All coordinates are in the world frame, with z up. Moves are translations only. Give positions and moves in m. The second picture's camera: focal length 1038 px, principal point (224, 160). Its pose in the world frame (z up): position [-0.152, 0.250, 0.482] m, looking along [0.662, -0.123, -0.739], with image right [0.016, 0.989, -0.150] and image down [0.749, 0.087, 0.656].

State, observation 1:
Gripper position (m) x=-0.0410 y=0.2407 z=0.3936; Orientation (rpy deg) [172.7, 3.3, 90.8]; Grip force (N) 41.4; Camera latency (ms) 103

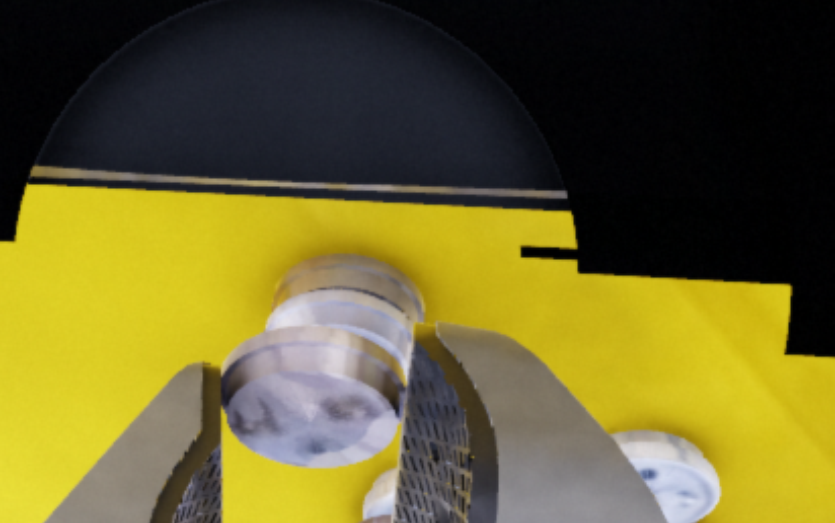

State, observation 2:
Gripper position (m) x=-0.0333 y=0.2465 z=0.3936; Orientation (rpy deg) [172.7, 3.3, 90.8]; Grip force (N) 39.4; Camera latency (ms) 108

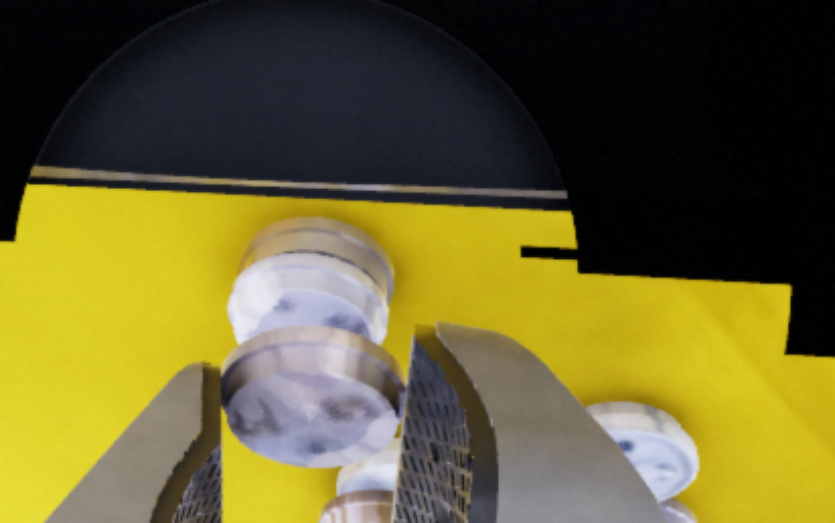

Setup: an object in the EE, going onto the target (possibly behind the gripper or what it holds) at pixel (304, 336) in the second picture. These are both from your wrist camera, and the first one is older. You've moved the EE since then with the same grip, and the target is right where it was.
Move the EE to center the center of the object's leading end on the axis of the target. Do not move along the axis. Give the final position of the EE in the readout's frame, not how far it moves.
x=-0.0212 y=0.2442 z=0.3936

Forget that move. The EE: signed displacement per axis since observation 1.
x=0.0077 y=0.0058 z=0.0000
